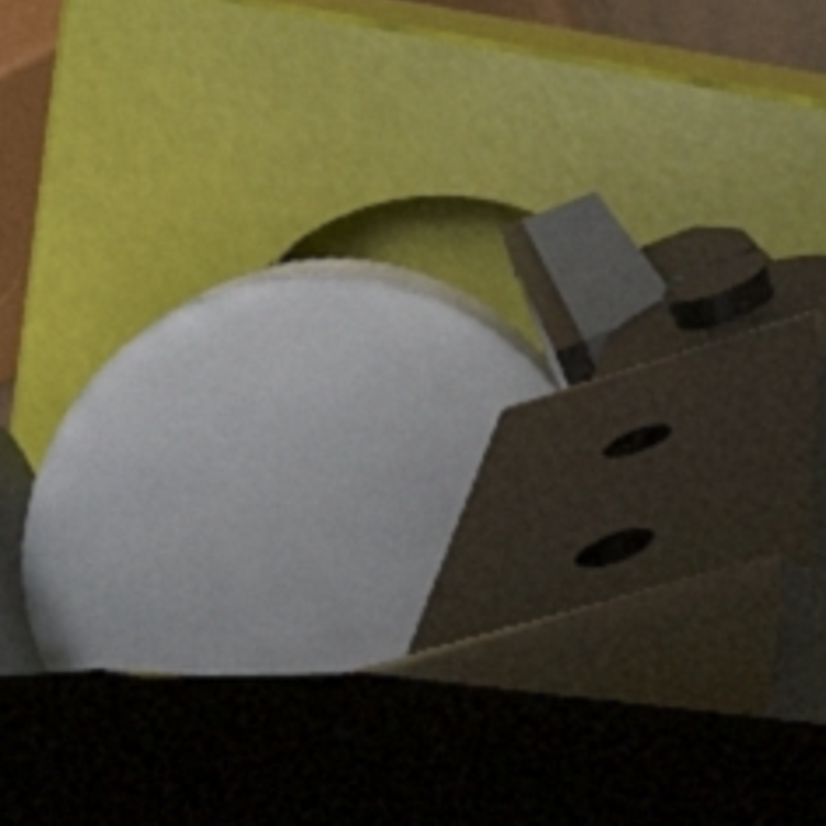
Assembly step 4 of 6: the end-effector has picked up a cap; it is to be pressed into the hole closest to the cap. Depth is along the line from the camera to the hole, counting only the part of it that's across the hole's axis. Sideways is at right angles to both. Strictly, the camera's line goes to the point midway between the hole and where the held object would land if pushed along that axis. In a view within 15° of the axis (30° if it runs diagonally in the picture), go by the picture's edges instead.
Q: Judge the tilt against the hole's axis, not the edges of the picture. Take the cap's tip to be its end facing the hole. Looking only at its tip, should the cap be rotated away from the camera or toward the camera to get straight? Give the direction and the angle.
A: Toward the camera, 11°
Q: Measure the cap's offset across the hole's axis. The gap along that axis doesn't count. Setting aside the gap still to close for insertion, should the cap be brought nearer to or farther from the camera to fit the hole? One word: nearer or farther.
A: farther
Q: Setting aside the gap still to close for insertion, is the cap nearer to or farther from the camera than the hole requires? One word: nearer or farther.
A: nearer
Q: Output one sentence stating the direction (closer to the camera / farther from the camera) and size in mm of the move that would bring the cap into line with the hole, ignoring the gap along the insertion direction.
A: Move it 2 mm farther from the camera.
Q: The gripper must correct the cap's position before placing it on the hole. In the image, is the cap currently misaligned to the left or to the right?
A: To the left
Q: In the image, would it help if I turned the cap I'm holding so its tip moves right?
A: Yes
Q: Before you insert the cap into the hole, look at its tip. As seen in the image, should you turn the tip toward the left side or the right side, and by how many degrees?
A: The right side, 3 degrees
